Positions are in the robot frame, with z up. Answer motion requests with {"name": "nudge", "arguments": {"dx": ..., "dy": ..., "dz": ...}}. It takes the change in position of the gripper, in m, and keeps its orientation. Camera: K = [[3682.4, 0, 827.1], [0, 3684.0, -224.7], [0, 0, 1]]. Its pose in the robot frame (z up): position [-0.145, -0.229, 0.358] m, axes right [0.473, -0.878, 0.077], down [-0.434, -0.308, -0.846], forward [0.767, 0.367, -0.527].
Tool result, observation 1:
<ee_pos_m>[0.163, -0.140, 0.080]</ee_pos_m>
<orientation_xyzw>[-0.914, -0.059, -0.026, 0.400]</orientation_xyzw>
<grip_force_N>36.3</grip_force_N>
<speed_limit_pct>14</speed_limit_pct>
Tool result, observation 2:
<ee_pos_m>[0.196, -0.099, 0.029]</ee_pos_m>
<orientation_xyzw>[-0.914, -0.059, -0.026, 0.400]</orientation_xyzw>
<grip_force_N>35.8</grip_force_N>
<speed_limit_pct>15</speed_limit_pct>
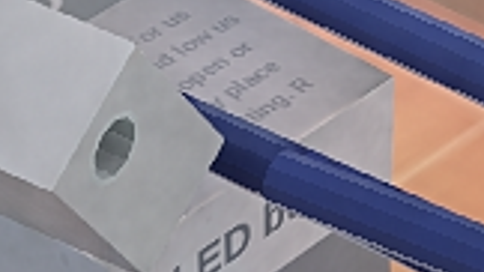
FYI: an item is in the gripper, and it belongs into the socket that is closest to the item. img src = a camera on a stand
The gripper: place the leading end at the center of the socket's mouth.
{"name": "nudge", "arguments": {"dx": -0.003, "dy": 0.026, "dz": -0.005}}
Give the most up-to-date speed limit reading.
15%
